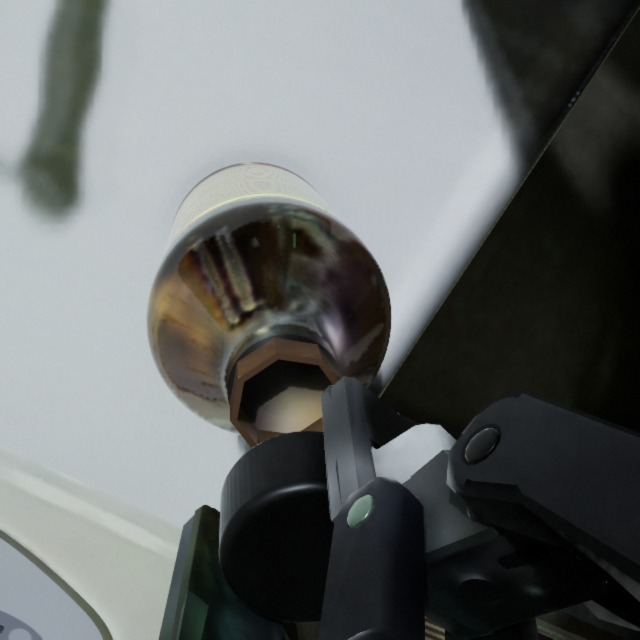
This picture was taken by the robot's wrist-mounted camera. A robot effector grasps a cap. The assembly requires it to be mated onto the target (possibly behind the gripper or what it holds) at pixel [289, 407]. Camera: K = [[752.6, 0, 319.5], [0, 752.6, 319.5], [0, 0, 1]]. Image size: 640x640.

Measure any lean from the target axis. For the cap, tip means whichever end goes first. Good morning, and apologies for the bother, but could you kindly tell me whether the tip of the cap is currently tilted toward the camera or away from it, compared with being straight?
Toward

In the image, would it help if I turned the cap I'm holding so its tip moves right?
No

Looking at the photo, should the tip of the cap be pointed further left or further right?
It should be pointed further left.

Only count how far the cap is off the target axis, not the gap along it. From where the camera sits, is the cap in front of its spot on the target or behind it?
behind
